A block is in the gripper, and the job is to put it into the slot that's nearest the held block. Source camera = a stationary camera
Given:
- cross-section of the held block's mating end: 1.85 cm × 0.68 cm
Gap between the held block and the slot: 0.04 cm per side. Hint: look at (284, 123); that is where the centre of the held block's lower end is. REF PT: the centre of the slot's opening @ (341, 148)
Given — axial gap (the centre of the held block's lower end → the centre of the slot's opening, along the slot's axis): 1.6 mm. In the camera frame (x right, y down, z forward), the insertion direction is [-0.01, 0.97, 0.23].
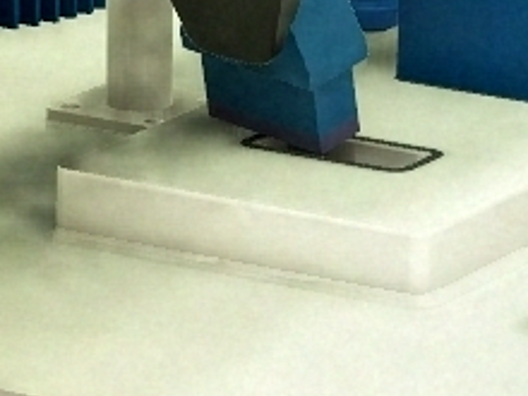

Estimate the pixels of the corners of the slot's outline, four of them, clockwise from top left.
(254, 143), (287, 128), (429, 153), (396, 168)

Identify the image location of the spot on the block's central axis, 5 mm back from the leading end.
(279, 86)

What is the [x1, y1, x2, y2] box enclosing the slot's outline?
[254, 128, 429, 168]

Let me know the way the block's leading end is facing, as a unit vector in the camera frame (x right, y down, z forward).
[0.11, 0.89, 0.44]

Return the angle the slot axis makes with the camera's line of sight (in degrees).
74.3 deg

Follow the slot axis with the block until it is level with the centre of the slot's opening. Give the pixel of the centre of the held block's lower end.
(284, 136)

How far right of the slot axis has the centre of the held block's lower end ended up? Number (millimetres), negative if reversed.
-6.8

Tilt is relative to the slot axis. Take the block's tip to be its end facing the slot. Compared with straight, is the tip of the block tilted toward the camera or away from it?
The tip is tilted 12.6° away from the camera.

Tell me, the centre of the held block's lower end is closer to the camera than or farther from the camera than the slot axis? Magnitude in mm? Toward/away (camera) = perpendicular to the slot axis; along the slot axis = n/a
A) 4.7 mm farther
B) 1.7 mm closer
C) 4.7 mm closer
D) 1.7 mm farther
A

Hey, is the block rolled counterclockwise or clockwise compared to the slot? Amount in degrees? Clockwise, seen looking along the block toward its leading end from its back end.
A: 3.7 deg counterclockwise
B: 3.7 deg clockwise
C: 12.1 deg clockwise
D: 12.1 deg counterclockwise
C
